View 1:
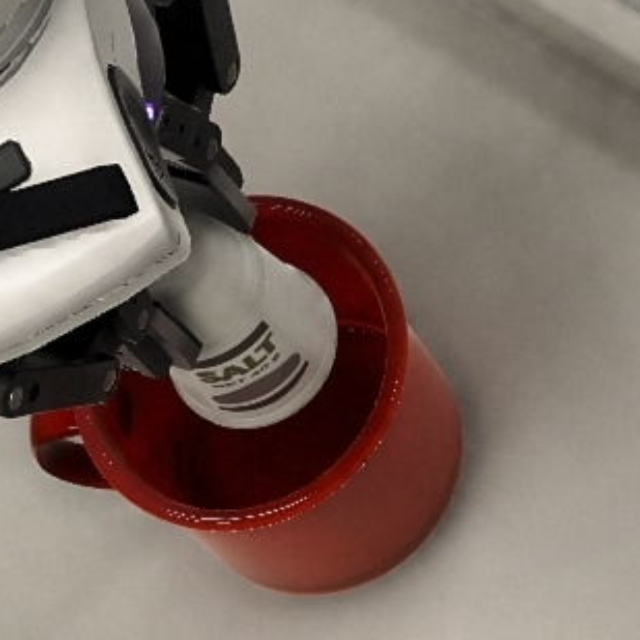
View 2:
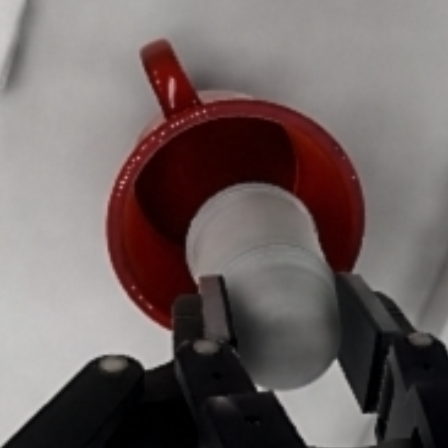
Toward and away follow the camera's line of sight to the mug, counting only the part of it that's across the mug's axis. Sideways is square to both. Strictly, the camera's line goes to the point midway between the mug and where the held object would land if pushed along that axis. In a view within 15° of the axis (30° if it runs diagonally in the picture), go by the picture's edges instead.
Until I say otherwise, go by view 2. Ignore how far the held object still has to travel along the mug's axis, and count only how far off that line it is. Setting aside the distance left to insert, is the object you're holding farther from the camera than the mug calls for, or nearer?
Farther
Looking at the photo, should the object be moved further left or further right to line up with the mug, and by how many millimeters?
Further left, 2 mm
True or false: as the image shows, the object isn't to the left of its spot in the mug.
True
